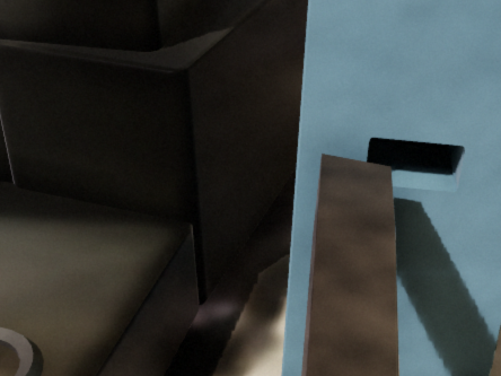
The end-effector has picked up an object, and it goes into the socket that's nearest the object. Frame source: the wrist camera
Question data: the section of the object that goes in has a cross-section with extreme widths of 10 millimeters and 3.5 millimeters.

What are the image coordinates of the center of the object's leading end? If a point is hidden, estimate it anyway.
(356, 161)
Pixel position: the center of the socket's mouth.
(414, 165)
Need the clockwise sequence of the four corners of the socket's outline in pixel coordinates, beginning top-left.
(369, 137), (465, 146), (457, 192), (364, 183)
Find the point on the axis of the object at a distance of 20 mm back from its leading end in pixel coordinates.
(353, 247)
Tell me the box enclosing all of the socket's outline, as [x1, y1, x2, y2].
[364, 137, 465, 192]
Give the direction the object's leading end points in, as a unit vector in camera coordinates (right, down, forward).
[0.00, -0.57, 0.82]
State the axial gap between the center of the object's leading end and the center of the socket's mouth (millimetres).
6.9
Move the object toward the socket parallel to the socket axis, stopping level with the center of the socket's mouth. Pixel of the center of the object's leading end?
(356, 140)
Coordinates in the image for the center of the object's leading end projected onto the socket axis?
(416, 187)
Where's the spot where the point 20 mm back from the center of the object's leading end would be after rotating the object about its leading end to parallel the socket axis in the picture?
(354, 236)
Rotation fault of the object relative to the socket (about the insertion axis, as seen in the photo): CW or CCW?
CW
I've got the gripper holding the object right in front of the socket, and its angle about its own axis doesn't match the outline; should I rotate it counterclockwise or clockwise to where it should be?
Rotate it 6° counterclockwise.
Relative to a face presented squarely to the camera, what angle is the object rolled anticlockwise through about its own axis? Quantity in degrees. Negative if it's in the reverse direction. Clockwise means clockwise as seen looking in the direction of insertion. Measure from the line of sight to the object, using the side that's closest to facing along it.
-10
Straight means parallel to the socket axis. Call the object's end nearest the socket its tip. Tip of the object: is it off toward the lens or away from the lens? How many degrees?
Toward the lens, 5°
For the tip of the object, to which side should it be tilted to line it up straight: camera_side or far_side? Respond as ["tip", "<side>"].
["tip", "far_side"]
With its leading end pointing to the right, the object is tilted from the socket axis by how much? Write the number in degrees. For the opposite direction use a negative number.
1
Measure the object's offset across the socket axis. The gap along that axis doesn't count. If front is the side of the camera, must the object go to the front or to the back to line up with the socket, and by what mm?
To the back, 4.6 mm.
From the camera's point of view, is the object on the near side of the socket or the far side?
The near side.
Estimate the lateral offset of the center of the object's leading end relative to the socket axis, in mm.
9.6
